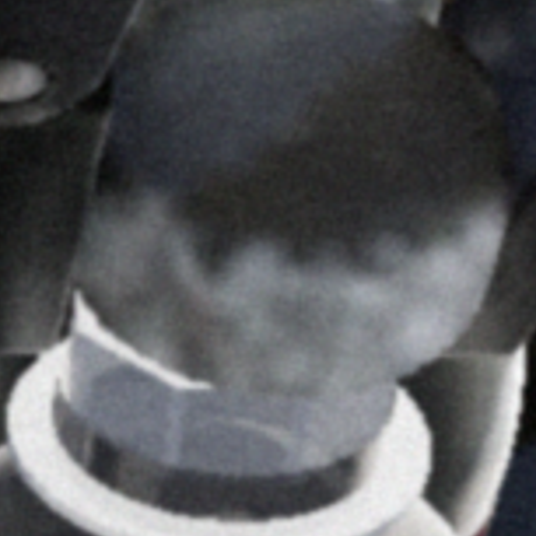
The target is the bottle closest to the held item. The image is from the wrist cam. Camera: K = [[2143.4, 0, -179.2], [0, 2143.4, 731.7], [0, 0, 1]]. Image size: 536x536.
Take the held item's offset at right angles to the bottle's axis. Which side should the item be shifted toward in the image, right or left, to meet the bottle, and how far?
Left, 1.7 mm

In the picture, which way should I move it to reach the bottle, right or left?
left

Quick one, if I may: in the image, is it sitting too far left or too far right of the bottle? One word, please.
right

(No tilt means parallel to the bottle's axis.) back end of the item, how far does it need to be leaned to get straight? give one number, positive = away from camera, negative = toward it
+14°

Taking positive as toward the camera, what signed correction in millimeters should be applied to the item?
-1.9 mm

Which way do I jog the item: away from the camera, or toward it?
away

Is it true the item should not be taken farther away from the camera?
No

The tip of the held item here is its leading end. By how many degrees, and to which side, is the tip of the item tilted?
3° to the left

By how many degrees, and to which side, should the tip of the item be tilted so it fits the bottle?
3° to the right
